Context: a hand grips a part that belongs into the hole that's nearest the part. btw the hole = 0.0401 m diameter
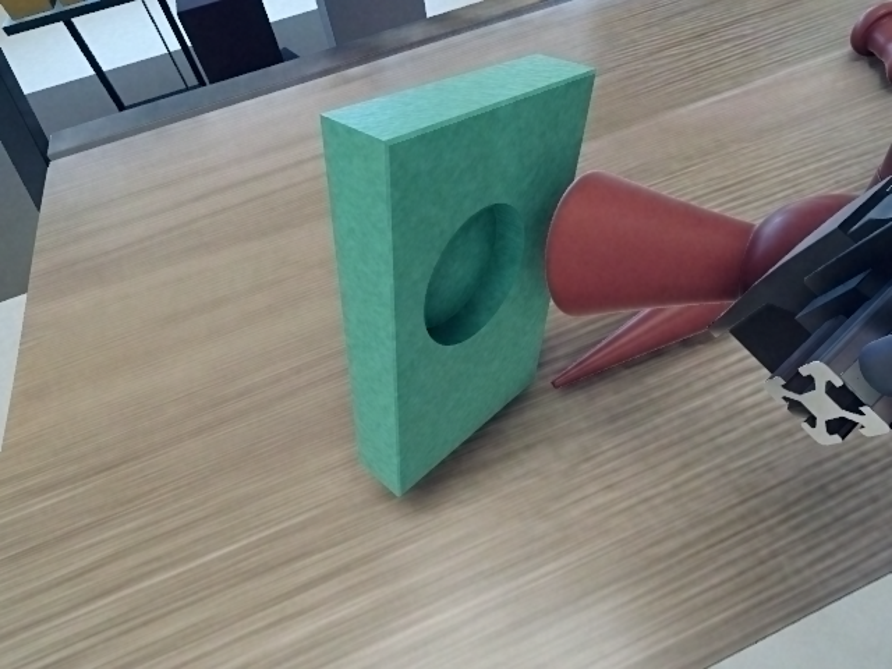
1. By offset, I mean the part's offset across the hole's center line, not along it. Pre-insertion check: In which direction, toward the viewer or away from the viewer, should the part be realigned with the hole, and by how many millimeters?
Toward the viewer, 17.7 mm

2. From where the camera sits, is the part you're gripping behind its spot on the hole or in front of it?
Behind

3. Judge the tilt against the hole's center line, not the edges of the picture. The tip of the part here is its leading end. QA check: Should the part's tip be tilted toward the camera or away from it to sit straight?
The tip should be tilted 9° toward the camera.

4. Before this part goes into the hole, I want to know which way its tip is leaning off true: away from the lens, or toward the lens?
Away from the lens

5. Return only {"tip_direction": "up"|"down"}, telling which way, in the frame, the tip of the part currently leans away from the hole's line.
{"tip_direction": "down"}

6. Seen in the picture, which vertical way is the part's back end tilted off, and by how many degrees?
Up, 13°

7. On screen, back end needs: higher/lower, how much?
Lower, 13°

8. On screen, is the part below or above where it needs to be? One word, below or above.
above
